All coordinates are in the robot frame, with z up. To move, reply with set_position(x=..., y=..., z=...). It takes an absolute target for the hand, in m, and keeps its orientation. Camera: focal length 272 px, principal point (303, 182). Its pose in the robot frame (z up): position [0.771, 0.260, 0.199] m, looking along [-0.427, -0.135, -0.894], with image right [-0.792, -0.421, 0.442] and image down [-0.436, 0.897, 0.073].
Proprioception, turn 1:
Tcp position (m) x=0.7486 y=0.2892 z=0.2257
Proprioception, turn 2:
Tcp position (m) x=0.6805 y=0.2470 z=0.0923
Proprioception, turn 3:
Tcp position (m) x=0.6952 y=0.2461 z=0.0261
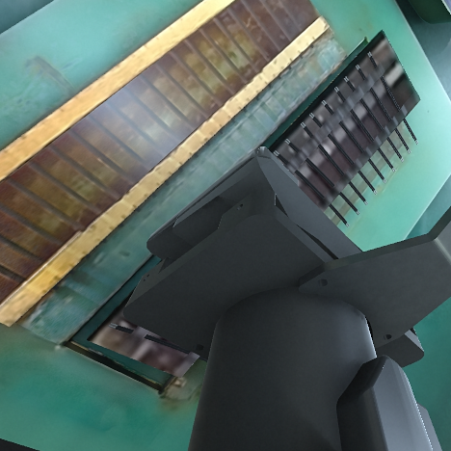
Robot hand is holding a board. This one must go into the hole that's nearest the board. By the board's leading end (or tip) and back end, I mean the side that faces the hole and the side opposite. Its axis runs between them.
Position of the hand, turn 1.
x=0.7486 y=0.2892 z=0.2257

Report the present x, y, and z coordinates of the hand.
x=0.6952 y=0.2461 z=0.0261

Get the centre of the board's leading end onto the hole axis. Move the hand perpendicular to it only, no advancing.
set_position(x=0.6945, y=0.2458, z=0.0261)

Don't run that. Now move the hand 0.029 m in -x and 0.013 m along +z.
set_position(x=0.6662, y=0.2461, z=0.0391)
